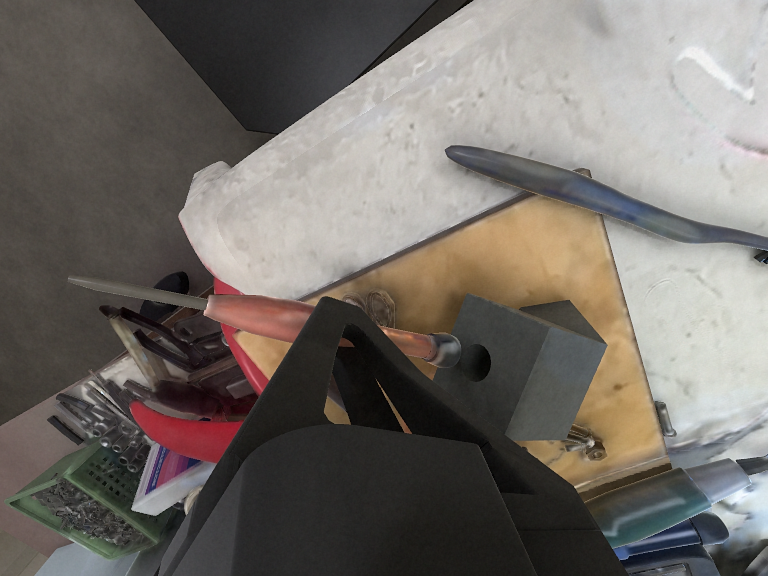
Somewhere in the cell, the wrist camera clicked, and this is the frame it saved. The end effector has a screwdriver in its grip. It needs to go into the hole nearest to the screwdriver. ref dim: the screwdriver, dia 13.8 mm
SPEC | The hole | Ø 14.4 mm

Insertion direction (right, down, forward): [0.81, 0.24, 0.54]
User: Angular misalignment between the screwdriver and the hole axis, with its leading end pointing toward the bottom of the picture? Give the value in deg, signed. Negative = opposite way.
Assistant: 0
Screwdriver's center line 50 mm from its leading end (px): (344, 331)
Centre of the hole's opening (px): (475, 362)
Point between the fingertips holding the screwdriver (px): (333, 315)
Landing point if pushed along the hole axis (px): (459, 353)
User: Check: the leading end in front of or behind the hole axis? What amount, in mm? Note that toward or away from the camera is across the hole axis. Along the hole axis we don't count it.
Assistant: Behind, 9 mm
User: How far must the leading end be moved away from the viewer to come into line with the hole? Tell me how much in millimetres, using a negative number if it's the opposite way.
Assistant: -9
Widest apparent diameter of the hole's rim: 38 px
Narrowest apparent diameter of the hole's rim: 29 px
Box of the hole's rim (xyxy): [461, 344, 490, 381]
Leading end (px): (452, 352)
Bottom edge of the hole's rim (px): (472, 381)
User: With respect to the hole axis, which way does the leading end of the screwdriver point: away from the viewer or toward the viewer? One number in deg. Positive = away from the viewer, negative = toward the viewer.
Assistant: -1
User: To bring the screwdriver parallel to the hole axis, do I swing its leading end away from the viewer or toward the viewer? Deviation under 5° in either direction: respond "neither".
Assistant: neither
